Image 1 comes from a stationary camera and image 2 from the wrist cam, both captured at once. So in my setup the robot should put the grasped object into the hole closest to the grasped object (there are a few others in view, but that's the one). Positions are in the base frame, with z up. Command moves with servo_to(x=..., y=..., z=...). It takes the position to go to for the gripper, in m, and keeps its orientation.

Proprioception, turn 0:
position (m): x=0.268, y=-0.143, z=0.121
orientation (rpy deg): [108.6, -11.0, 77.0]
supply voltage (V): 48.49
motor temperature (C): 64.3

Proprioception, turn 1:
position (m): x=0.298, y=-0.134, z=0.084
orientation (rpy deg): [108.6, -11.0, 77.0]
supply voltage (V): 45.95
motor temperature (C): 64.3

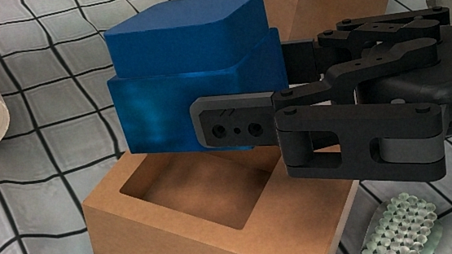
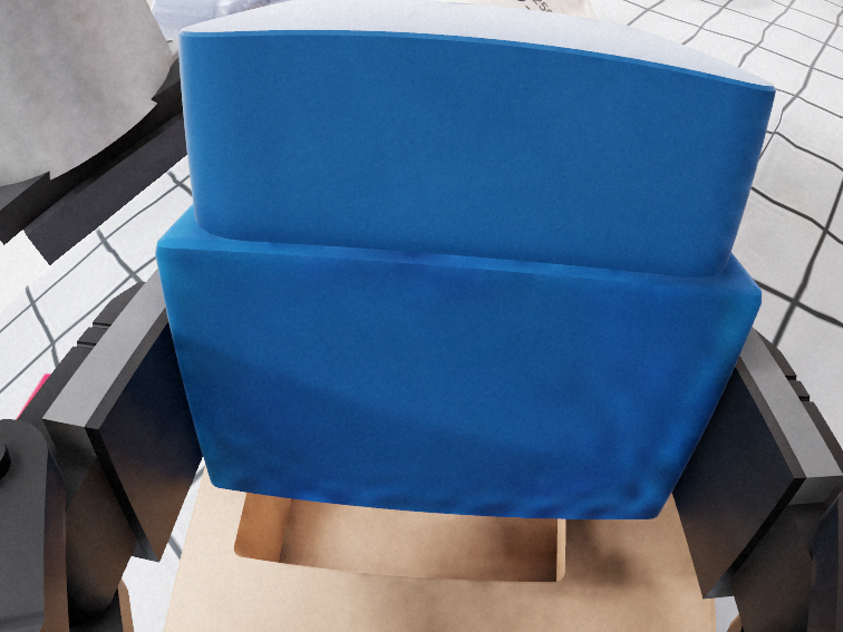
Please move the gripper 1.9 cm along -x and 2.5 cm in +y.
servo_to(x=0.279, y=-0.109, z=0.084)
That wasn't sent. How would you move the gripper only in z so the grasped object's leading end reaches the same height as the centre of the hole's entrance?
servo_to(x=0.298, y=-0.134, z=0.061)
